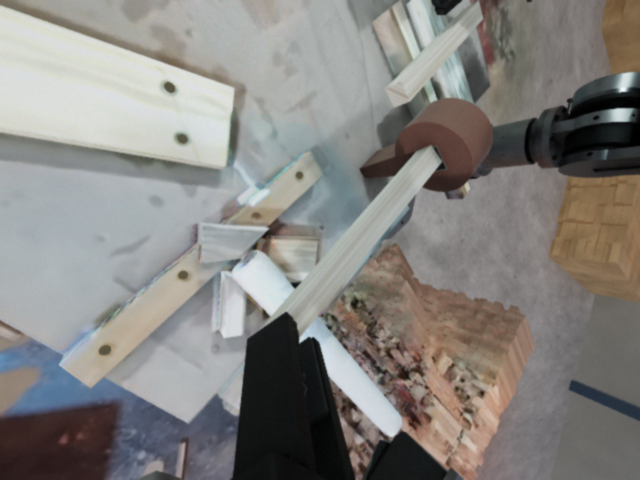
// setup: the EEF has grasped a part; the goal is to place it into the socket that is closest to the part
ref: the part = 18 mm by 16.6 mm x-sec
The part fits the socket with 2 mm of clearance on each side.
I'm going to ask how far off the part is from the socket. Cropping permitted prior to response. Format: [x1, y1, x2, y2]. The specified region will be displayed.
[360, 120, 460, 220]
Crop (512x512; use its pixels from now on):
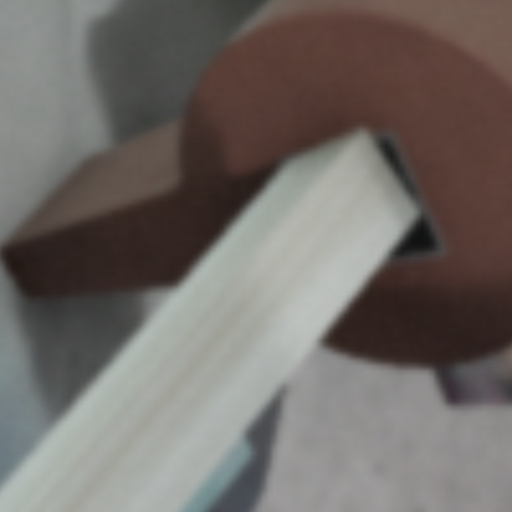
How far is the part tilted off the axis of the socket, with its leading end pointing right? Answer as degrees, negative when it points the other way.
0
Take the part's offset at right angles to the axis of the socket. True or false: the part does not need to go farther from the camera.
False
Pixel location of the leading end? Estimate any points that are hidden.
(353, 186)
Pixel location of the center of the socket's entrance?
(360, 205)
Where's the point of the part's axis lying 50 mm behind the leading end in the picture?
(193, 375)
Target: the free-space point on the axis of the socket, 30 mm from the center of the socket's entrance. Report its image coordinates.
(268, 315)
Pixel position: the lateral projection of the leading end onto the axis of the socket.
(360, 206)
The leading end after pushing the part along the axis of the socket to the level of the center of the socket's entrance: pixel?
(354, 185)
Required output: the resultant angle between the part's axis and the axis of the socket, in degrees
0°
